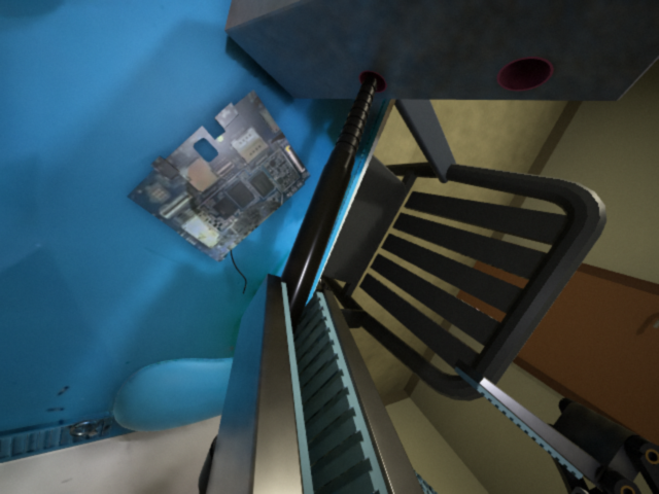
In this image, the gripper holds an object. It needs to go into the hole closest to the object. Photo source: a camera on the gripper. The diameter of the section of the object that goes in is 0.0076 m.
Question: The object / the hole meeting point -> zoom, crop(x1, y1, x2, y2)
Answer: crop(280, 30, 410, 160)
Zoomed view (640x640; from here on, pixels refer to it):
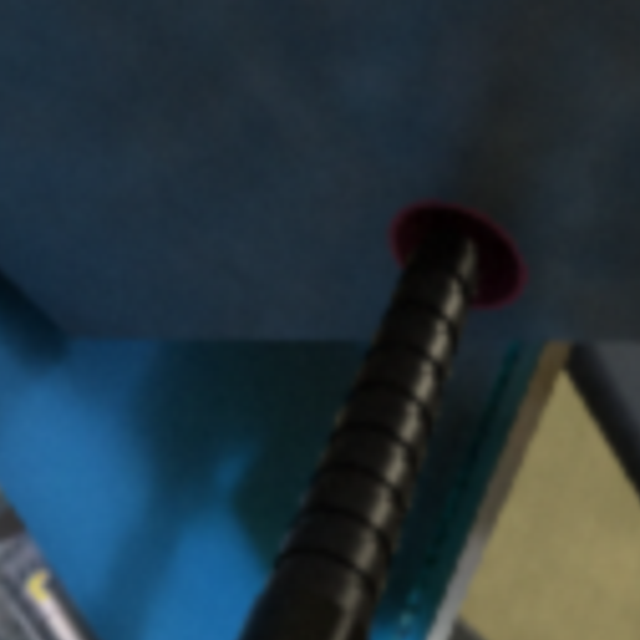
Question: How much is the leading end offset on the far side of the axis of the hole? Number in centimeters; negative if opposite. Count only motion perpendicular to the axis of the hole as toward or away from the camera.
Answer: -0.2
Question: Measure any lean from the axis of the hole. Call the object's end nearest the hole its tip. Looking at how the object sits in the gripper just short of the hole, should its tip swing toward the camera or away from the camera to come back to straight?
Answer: Its tip should swing 15° toward the camera.
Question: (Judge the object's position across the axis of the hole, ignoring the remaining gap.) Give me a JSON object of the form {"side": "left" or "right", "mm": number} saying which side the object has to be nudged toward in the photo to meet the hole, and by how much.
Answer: {"side": "right", "mm": 1}
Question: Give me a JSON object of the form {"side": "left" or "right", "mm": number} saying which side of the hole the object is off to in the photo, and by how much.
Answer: {"side": "left", "mm": 1}
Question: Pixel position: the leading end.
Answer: (448, 255)
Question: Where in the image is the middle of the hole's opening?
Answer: (456, 258)
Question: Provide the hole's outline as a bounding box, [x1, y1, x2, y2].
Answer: [394, 205, 520, 305]
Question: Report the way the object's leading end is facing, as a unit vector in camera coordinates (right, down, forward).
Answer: [0.34, -0.94, 0.08]
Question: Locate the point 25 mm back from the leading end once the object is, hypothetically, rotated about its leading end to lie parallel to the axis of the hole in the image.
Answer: (338, 546)
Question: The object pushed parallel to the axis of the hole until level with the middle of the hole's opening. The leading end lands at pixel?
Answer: (454, 240)
